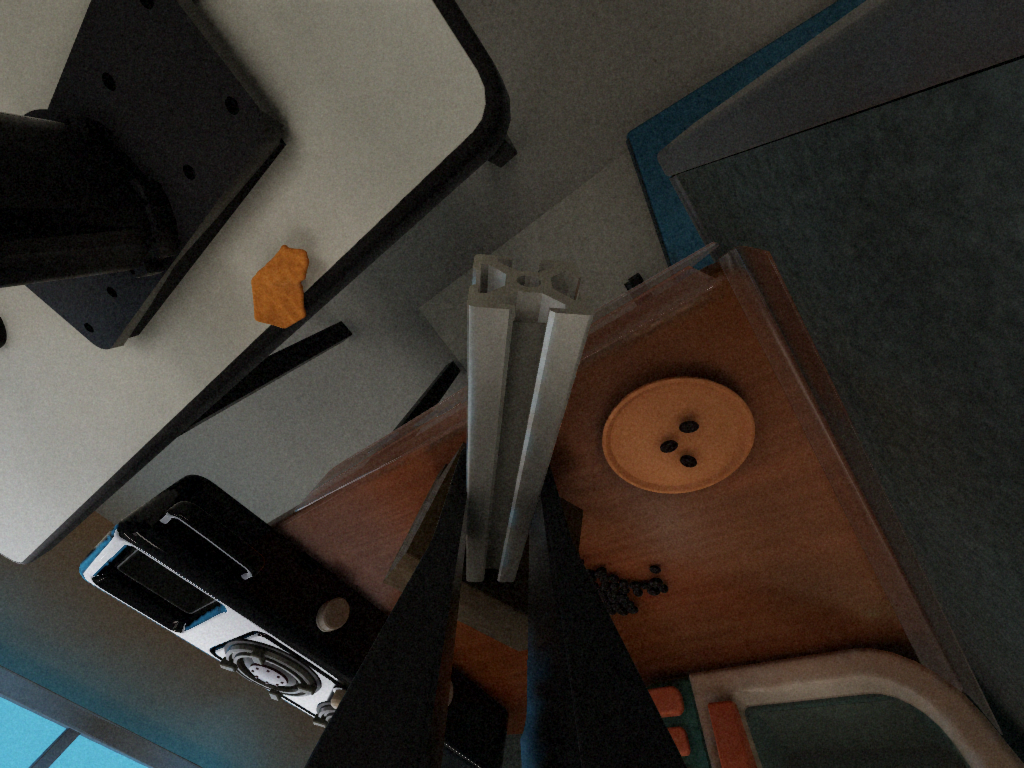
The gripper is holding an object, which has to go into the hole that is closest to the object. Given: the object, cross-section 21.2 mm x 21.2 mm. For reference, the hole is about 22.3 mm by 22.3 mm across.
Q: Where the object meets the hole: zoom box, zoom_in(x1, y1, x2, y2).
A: zoom_in(420, 430, 680, 690)
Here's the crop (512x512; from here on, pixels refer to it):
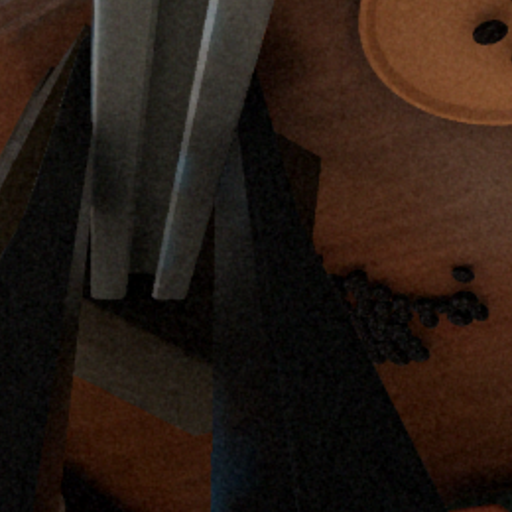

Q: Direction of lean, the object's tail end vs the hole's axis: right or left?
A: Left

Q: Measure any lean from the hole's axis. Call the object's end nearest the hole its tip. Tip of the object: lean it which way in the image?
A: Left

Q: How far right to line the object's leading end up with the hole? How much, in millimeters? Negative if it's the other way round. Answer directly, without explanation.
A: 2.1

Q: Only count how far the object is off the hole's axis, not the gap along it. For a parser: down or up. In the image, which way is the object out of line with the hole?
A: down

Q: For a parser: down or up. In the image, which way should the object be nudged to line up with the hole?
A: up

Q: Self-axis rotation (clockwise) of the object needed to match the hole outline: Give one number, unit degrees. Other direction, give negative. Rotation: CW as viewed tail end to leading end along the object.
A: 17

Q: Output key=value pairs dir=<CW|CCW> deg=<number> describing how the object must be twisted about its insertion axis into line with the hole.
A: dir=CW deg=17

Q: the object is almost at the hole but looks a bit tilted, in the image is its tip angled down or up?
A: its tip is angled down.

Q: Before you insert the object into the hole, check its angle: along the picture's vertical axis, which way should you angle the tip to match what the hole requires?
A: Up
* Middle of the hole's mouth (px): (138, 238)
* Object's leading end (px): (140, 248)
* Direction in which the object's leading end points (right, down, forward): [-0.09, 0.73, 0.68]
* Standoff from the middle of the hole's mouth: 6.0 mm
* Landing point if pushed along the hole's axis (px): (129, 255)
